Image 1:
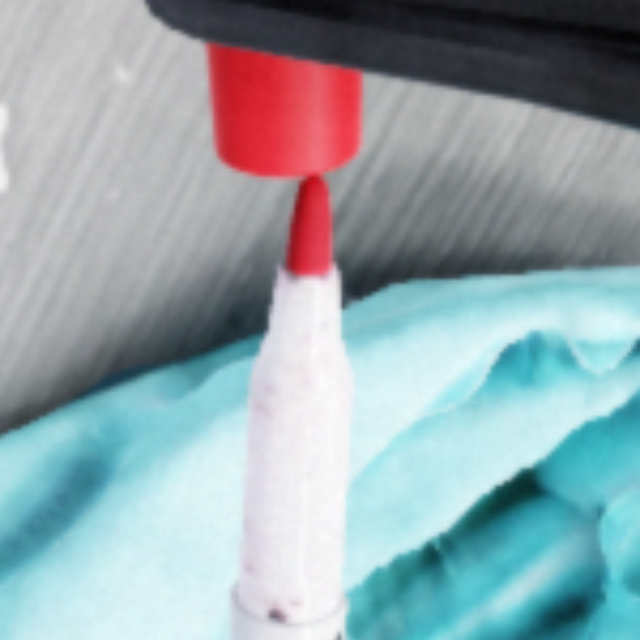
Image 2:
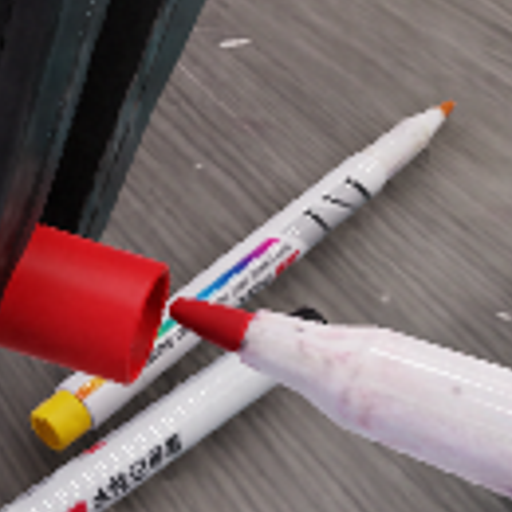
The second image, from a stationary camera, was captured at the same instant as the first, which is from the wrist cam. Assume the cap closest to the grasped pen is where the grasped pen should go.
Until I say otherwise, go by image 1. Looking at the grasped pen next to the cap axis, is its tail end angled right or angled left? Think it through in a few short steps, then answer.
Leading end at (314, 174)
30 mm back along its center line: (292, 532)
If it were straight, that would be at (322, 507)
The difference has a component of 31.1 px left
At about 11.91 px/mm, that's 31.1 / 11.91 = 2.6 mm
Its tail end leans asin(2.6 / 30) = 5° that way, so its leading end points right
Answer: left

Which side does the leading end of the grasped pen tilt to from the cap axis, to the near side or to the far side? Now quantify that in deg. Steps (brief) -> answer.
Leading end at (314, 174)
30 mm back along its center line: (292, 532)
If it were straight, that would be at (322, 507)
The difference has a component of 26.8 px to the near side
At about 7.25 px/mm, that's 26.8 / 7.25 = 3.7 mm
Its tail end leans asin(3.7 / 30) = 7° that way, so its leading end points to the far side
Answer: far side, 7°
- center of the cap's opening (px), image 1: (288, 147)
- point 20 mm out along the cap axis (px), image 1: (296, 382)
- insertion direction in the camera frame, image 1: [-0.04, -0.78, -0.62]
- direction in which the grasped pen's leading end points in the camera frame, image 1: [0.05, -0.85, -0.52]
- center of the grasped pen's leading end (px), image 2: (170, 305)
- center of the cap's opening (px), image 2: (149, 326)
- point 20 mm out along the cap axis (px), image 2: (390, 402)
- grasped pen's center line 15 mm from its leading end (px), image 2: (348, 372)
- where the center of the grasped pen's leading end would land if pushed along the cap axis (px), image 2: (154, 301)
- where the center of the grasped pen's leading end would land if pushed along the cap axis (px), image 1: (313, 157)
